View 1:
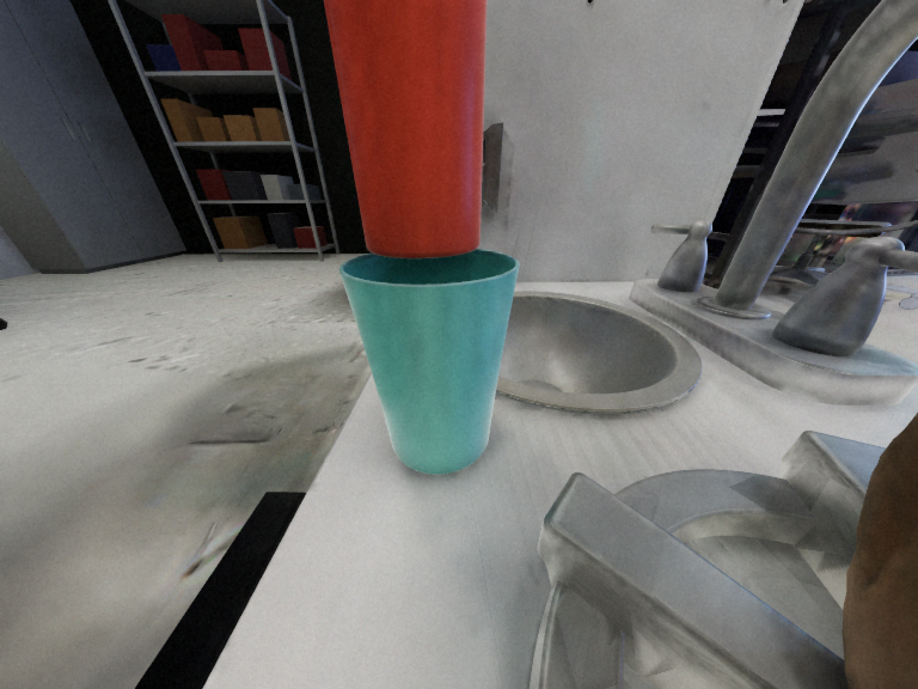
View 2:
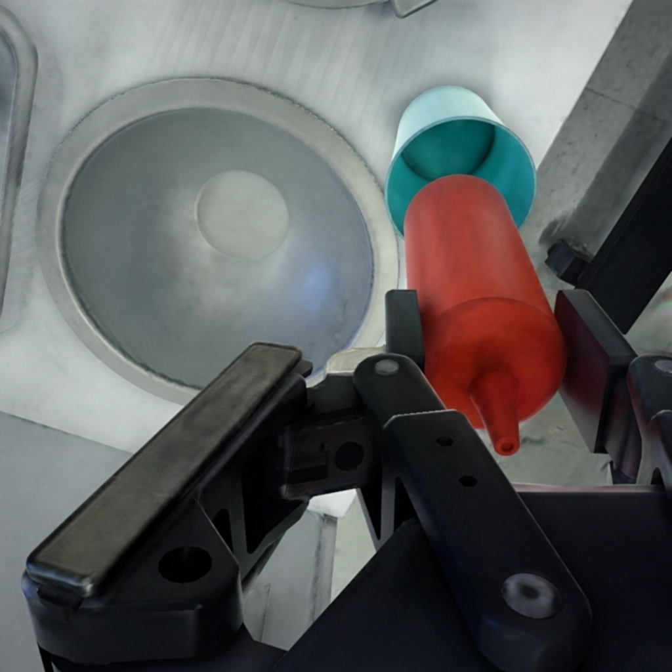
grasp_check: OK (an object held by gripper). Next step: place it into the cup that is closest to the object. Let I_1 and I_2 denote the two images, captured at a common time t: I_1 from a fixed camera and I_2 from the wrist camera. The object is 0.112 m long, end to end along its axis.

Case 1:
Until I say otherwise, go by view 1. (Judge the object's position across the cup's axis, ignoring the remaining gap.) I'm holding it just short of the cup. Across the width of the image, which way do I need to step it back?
To the right.
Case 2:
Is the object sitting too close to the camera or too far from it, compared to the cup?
Too far
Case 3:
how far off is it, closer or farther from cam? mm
farther, 9.8 mm
